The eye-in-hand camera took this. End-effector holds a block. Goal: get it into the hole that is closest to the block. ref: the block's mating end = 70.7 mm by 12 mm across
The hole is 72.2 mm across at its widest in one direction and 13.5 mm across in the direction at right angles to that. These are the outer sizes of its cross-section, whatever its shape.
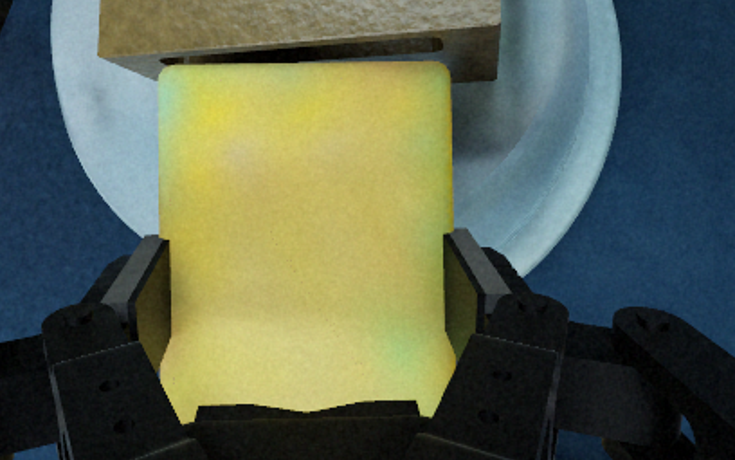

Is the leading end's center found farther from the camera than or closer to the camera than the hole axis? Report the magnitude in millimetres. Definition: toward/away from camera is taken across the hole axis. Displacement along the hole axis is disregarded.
3.4 mm closer

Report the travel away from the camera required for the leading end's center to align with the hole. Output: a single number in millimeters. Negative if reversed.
3.4

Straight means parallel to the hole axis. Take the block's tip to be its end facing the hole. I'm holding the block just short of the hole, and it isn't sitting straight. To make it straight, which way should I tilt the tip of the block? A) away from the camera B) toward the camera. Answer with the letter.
A

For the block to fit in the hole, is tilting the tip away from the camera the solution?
Yes

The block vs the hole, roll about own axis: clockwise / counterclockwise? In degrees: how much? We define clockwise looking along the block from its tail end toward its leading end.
16° clockwise
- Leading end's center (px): (305, 63)
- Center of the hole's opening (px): (296, 55)
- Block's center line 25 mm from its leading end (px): (306, 165)
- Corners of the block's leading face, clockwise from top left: (160, 61), (448, 59), (438, 65), (170, 67)
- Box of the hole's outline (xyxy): [153, 35, 444, 71]
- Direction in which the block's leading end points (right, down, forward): [-0.01, -1.00, 0.01]
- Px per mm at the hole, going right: 4.0
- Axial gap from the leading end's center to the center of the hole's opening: 3.0 mm
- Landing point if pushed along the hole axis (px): (305, 51)
